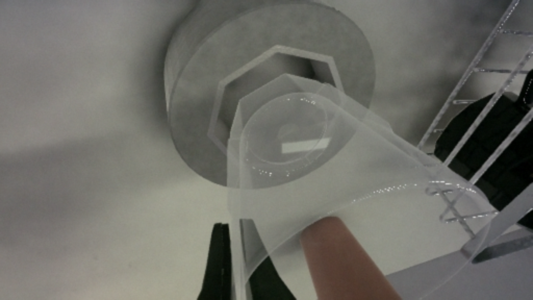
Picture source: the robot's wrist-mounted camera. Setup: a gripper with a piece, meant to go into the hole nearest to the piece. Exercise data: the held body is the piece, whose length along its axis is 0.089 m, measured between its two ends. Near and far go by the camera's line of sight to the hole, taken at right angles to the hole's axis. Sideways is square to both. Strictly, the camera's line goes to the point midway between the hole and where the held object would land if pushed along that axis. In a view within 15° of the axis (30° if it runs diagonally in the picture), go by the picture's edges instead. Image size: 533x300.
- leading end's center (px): (286, 129)
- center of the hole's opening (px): (280, 117)
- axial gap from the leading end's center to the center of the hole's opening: 0.0110 m
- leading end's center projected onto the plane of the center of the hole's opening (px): (280, 118)

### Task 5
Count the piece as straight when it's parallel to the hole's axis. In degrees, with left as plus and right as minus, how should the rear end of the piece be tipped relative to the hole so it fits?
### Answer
-2°

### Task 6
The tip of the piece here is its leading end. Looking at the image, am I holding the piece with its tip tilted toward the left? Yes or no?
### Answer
No

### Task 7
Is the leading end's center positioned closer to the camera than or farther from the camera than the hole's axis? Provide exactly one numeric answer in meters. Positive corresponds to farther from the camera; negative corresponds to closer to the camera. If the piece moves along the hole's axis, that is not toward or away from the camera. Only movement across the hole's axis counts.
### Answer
+0.0009

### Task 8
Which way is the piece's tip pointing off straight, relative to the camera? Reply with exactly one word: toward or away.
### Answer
away
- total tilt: 6°
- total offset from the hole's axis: 0.0010 m
